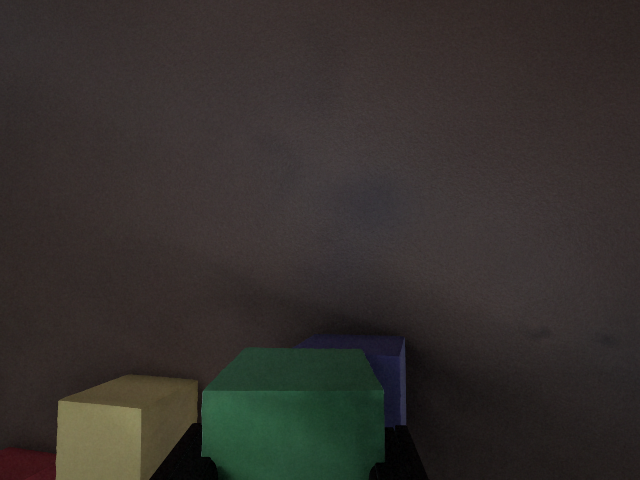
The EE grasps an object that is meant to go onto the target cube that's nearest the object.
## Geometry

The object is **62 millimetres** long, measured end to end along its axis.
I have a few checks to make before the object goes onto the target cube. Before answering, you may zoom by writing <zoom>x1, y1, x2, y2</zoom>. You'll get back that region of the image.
<zoom>140, 140, 480, 480</zoom>
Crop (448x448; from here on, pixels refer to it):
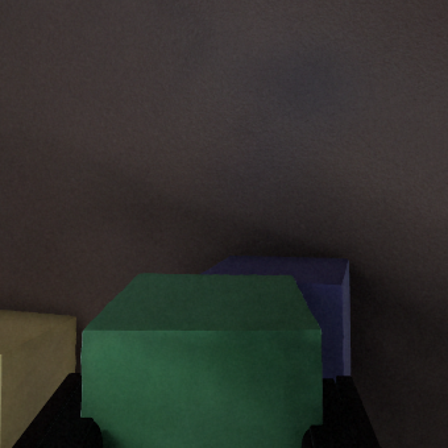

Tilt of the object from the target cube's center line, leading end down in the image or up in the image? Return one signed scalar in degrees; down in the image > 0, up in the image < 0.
-2

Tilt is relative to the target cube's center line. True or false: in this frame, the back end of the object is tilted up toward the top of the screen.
False

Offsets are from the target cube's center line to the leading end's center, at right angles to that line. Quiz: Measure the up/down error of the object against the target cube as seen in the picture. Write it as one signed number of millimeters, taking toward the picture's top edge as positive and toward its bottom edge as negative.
+5.5 mm

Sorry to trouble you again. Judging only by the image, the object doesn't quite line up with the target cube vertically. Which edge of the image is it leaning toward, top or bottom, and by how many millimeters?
Top, 5.5 mm

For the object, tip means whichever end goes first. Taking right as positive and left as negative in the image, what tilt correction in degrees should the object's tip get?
13°

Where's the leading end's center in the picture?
(215,354)

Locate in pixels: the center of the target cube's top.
(265,360)

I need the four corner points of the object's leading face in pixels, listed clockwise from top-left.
(137,272), (293,272), (294,437), (136,437)

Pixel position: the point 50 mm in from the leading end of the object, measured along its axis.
(205,428)

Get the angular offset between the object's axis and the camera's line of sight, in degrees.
21 degrees

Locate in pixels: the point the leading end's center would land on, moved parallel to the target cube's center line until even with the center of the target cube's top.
(225,342)
